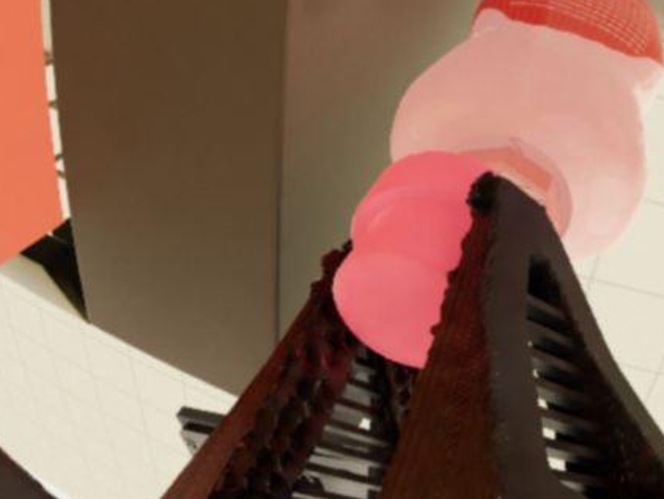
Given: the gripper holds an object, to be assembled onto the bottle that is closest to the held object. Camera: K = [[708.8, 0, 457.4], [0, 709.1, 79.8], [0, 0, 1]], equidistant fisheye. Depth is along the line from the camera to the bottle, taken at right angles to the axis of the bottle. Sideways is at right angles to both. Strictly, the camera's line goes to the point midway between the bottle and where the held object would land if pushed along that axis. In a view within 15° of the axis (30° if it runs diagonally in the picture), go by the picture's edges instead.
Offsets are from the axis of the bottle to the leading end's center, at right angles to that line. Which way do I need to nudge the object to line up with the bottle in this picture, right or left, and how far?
Right, 6.2 mm
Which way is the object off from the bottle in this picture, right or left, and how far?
Left, 6.2 mm
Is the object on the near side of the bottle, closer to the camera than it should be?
Yes
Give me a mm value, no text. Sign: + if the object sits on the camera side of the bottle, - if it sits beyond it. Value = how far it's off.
3.7
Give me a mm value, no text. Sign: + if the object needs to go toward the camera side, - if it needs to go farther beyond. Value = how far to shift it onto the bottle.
-3.7
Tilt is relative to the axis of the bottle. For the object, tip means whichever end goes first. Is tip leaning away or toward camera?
toward
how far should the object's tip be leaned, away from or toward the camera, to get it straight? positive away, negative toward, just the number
+5°
